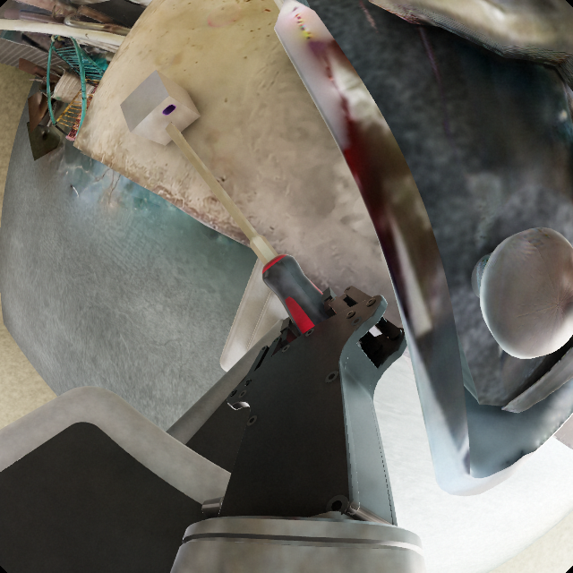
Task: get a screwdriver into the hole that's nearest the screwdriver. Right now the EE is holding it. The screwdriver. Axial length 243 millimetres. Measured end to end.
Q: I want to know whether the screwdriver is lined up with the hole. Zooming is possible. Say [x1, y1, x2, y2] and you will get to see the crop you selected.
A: [120, 90, 220, 190]
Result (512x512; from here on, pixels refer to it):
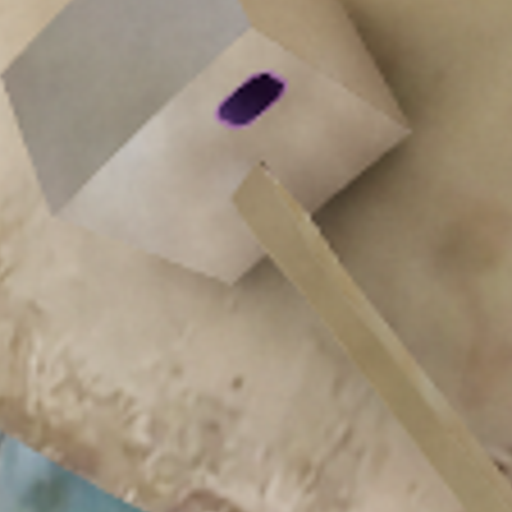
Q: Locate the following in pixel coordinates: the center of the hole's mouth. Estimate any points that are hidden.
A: (250, 100)
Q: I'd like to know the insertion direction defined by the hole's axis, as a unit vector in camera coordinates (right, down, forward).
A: [-0.48, -0.88, -0.03]
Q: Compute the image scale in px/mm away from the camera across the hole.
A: 3.8
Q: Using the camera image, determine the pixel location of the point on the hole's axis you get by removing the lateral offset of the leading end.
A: (279, 157)
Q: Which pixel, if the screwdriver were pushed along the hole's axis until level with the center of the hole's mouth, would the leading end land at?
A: (218, 122)
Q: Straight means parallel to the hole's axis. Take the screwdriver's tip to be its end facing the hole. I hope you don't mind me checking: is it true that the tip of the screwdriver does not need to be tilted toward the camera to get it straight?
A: No
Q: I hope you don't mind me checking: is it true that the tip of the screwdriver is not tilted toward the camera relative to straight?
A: Yes
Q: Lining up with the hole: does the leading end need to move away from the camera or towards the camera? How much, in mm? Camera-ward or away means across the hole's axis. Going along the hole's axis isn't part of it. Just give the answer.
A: 1.1 mm towards
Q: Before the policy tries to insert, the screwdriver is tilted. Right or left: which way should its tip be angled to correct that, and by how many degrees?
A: Right, 8 degrees
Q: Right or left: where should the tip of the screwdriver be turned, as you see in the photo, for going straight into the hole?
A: right
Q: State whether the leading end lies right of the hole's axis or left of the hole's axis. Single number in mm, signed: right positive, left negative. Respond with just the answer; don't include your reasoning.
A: -6.2
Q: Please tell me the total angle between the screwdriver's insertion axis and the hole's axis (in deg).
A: 9
